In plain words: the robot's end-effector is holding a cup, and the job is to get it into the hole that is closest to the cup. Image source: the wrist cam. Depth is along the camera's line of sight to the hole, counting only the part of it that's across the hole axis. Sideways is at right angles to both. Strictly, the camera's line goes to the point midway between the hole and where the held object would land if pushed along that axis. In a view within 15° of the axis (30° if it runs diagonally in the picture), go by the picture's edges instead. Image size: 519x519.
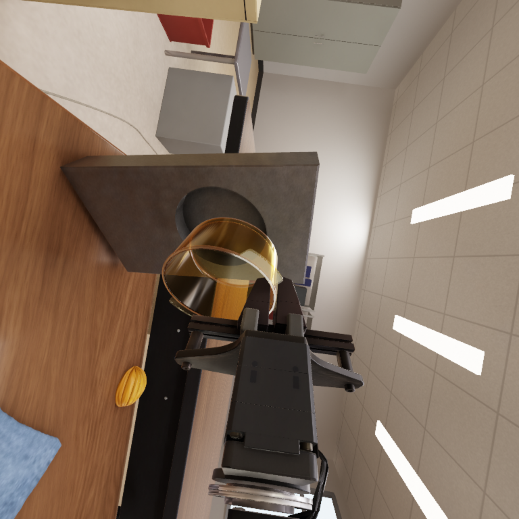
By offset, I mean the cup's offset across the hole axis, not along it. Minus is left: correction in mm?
-18.5 mm
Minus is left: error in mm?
18.5 mm
